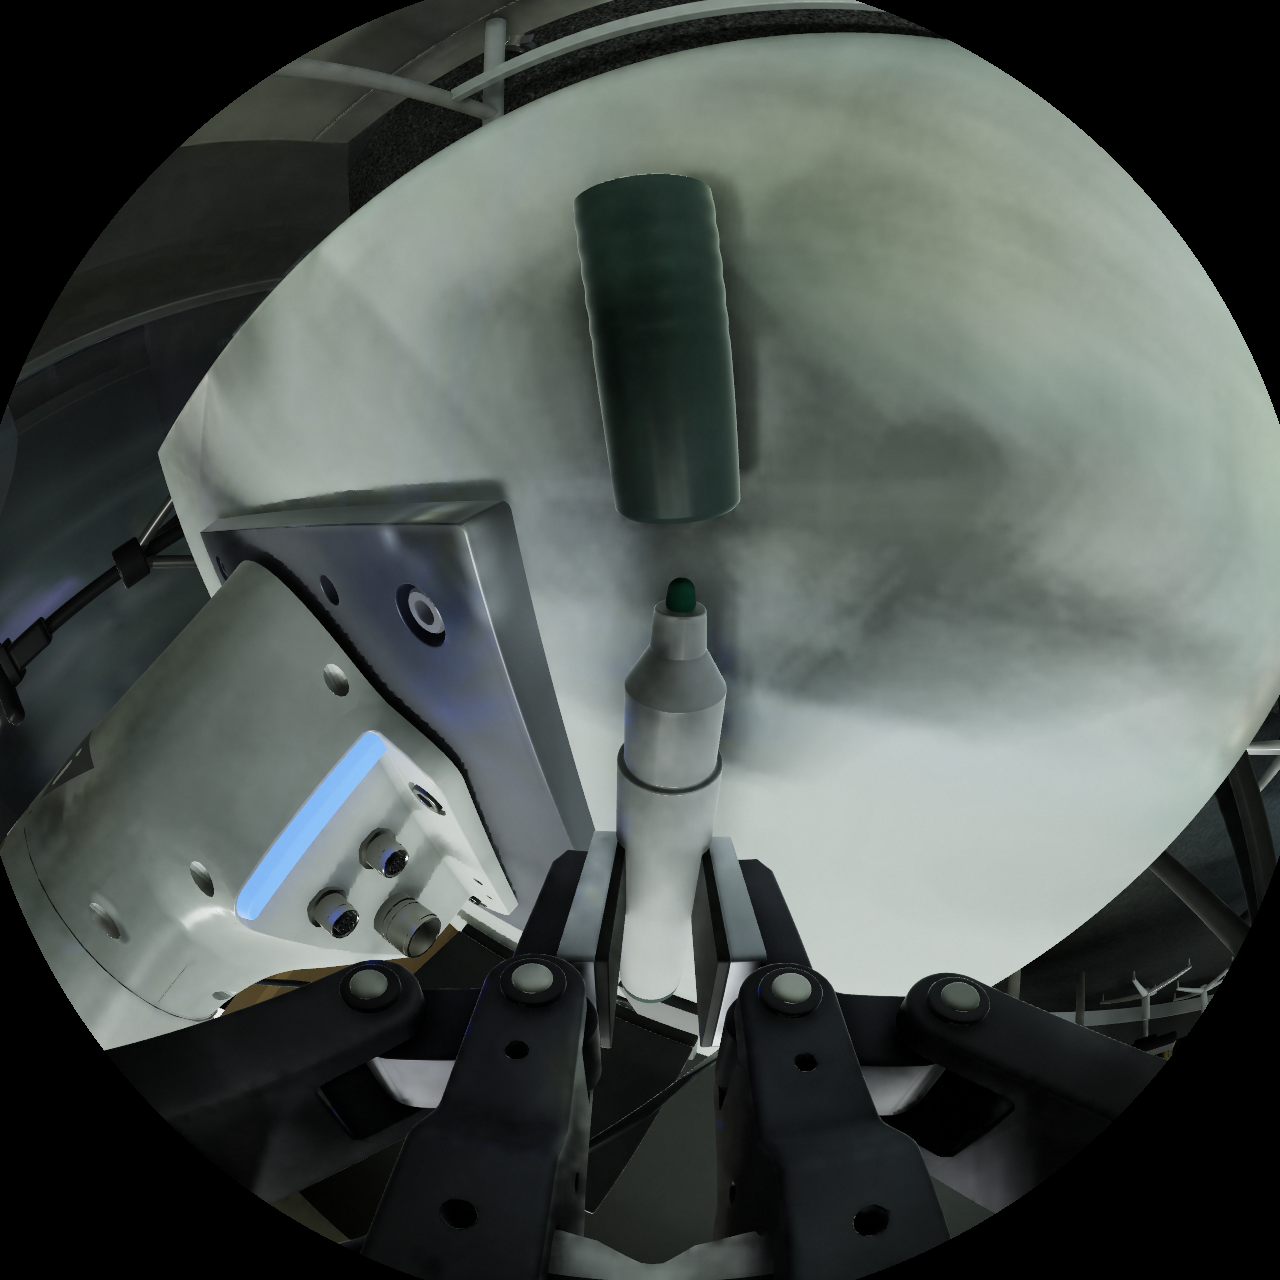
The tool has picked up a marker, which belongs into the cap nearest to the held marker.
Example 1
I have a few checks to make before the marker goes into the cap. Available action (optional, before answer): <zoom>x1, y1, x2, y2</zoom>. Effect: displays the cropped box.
<zoom>490, 440, 870, 820</zoom>
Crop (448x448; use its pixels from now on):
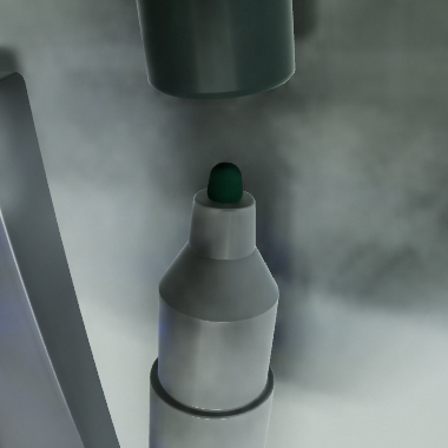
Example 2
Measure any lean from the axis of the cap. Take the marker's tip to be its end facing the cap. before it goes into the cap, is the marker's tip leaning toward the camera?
no
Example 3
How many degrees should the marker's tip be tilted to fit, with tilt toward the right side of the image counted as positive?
-7°
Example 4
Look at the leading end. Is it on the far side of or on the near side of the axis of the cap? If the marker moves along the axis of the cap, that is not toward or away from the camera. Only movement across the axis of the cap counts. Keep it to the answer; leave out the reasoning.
Near side
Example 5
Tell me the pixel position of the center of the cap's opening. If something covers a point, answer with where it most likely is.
[221, 74]
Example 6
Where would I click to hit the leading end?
[226, 163]
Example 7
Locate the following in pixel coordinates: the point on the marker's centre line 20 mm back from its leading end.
[216, 313]
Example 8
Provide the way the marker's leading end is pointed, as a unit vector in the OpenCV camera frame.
[0.02, -0.90, -0.44]
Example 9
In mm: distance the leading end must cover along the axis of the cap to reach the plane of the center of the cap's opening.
8 mm
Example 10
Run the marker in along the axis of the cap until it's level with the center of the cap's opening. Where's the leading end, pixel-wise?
[220, 94]
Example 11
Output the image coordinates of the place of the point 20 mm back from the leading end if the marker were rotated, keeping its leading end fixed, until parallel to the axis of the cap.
[236, 298]
